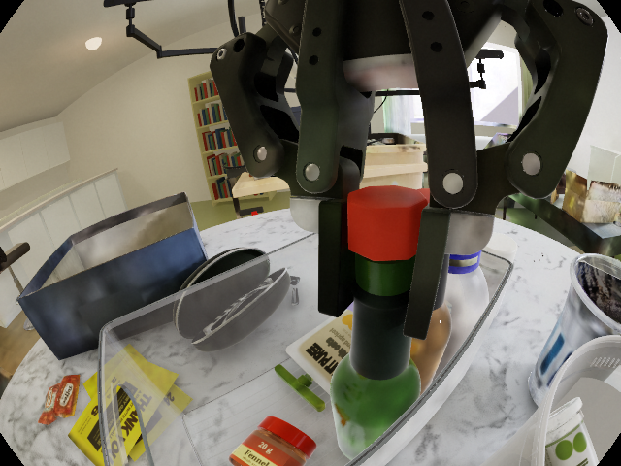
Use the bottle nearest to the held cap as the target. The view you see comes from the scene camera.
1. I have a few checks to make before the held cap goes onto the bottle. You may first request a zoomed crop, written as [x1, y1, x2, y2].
[310, 170, 450, 310]
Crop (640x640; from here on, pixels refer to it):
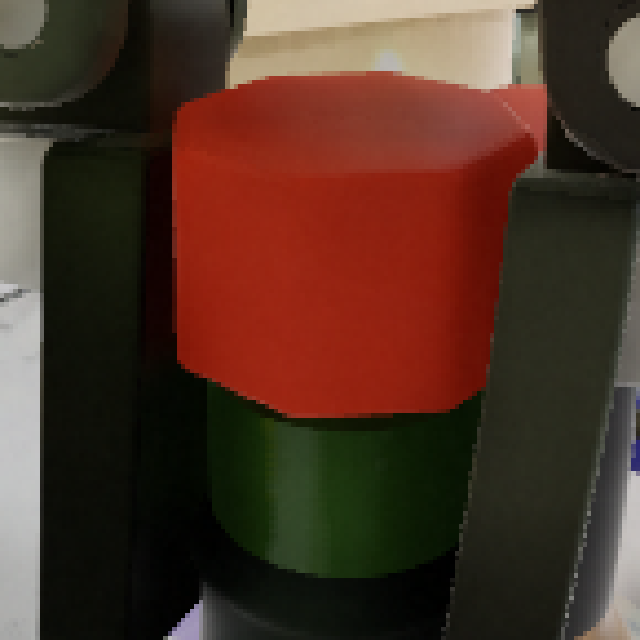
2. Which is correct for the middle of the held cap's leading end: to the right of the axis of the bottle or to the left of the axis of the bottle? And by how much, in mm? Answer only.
0.0 mm
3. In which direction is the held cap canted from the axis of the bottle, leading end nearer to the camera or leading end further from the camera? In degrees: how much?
1 deg nearer
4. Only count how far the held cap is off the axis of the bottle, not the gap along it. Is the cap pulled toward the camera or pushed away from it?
pulled
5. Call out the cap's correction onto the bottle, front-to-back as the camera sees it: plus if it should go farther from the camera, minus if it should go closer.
+1.7 mm
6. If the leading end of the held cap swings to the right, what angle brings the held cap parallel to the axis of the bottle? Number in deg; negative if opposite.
0
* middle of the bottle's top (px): (349, 351)
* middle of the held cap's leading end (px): (350, 325)
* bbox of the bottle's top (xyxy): [206, 286, 492, 432]
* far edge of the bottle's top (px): (350, 285)
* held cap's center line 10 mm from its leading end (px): (351, 184)
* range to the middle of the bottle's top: 8.1 cm
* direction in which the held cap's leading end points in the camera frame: [0.11, 0.90, 0.42]
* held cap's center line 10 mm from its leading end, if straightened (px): (351, 185)
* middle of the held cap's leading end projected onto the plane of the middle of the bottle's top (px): (349, 363)
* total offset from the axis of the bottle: 1.7 mm
